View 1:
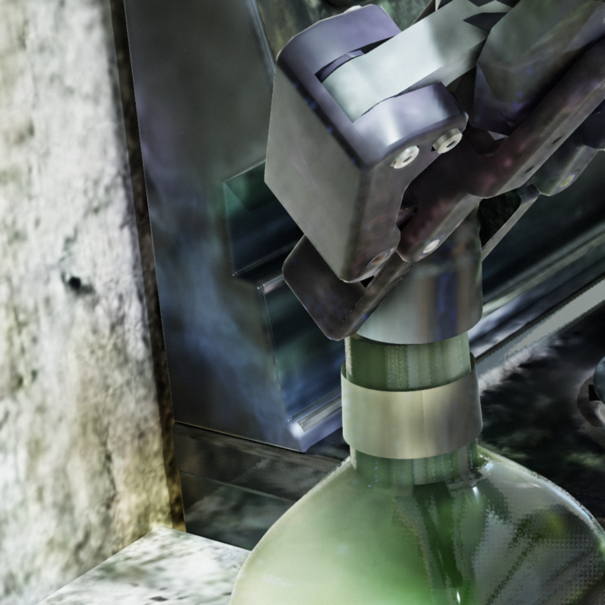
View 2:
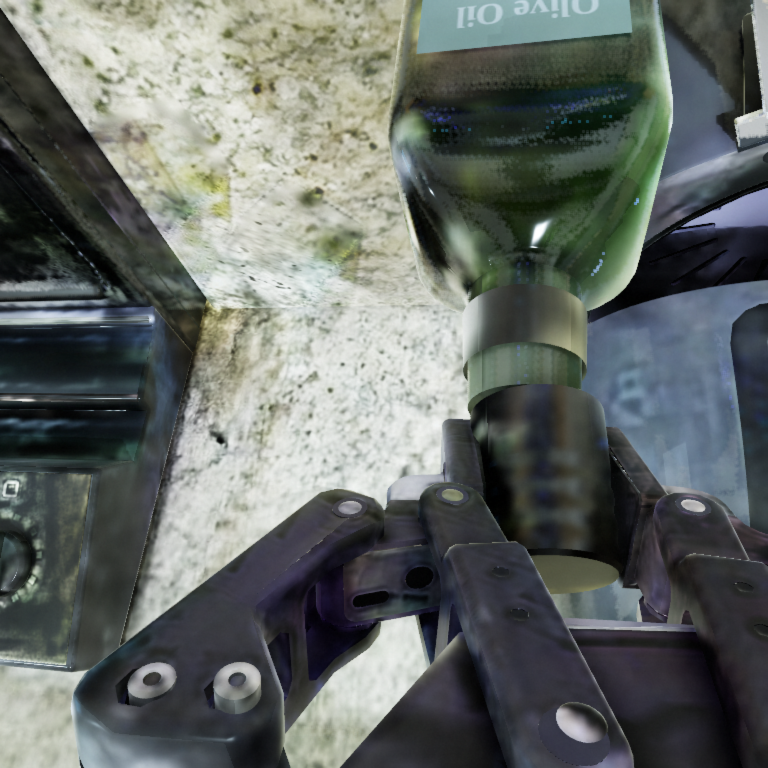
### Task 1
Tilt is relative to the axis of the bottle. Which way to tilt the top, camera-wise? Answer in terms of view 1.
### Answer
Away from the camera.
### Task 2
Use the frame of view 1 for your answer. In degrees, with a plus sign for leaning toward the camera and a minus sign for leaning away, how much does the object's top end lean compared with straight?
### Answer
+5°
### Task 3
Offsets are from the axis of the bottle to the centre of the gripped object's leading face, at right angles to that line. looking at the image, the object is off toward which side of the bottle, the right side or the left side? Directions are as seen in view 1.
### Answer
the right side
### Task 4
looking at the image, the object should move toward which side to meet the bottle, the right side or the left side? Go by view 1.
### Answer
the left side
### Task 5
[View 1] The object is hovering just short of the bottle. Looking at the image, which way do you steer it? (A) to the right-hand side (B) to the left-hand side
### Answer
B
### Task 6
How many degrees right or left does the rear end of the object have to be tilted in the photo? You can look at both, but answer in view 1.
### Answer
2° left.
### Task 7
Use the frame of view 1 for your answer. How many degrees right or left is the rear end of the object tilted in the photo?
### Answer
2° right.
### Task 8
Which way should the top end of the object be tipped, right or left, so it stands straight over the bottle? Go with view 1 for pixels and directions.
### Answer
It should be tipped left.
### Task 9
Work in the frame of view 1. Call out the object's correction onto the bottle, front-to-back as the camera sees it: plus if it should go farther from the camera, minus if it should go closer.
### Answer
+5 mm
